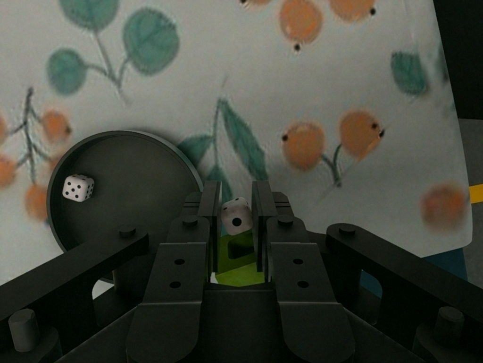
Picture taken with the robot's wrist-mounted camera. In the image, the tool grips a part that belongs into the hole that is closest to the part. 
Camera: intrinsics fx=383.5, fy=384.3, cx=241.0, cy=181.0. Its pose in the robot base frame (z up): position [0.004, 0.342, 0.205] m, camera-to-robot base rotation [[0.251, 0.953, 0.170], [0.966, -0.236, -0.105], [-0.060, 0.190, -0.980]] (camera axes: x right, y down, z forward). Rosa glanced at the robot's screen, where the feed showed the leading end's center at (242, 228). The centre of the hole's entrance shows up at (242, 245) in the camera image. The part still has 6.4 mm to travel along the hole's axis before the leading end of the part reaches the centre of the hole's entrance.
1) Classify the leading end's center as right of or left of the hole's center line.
Right
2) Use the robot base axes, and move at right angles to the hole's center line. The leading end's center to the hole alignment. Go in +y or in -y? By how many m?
0.002 m -y
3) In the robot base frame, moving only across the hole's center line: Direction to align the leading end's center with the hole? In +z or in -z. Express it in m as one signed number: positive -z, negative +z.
-0.003
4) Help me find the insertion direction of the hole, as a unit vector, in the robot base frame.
[0.94, 0.10, -0.32]
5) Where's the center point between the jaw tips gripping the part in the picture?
(236, 208)
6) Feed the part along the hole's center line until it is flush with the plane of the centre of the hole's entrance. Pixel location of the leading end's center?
(247, 239)
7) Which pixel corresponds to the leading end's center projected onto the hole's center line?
(237, 234)
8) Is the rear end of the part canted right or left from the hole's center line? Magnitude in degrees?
0.0 degrees
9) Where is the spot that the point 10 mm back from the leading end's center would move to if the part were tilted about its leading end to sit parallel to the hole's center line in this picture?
(234, 209)
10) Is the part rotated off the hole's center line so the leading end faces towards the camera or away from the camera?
Towards
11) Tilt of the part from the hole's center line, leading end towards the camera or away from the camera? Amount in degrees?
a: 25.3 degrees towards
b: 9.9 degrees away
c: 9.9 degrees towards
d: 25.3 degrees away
c
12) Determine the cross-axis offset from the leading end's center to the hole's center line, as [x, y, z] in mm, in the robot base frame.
[1.3, -2.2, 3.2]
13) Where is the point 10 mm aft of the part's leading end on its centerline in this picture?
(233, 208)
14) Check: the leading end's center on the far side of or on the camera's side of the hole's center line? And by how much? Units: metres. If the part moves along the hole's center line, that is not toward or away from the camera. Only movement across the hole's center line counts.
0.003 m to the far side
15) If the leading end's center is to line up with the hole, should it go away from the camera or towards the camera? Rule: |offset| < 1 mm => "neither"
Towards
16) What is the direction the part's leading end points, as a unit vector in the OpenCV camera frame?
[0.39, 0.87, 0.30]
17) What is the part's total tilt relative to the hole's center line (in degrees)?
9.9
